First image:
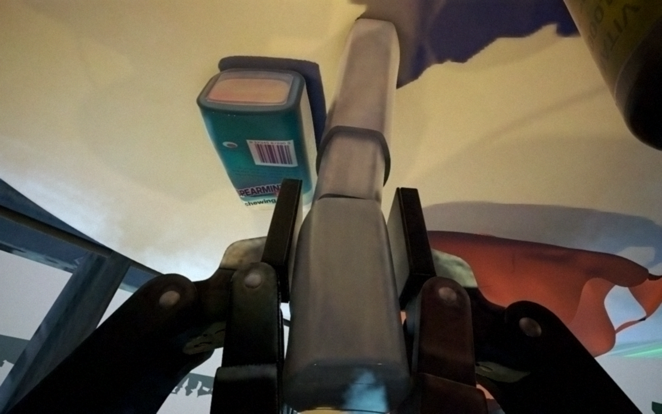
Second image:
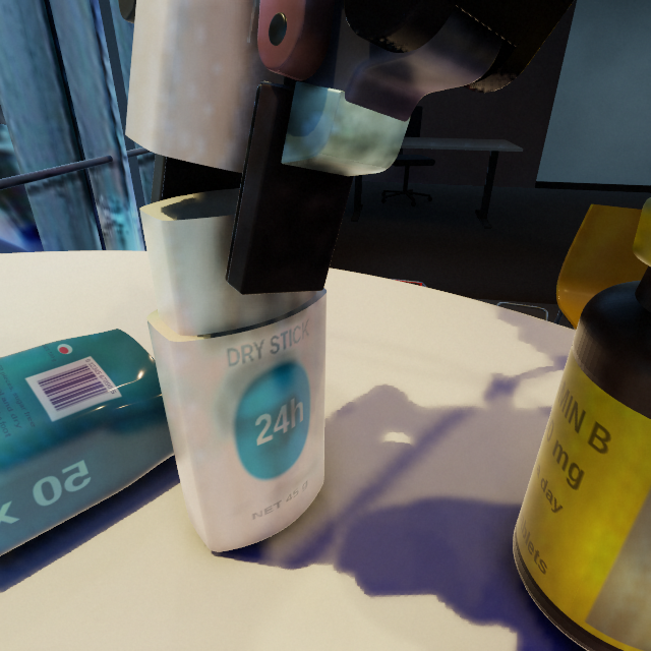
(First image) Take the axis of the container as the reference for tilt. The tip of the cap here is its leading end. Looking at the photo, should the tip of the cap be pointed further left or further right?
It should be pointed further right.
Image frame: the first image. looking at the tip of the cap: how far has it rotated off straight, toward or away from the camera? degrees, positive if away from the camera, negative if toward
+13°
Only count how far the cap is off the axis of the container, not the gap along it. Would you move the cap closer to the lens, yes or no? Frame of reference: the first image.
No
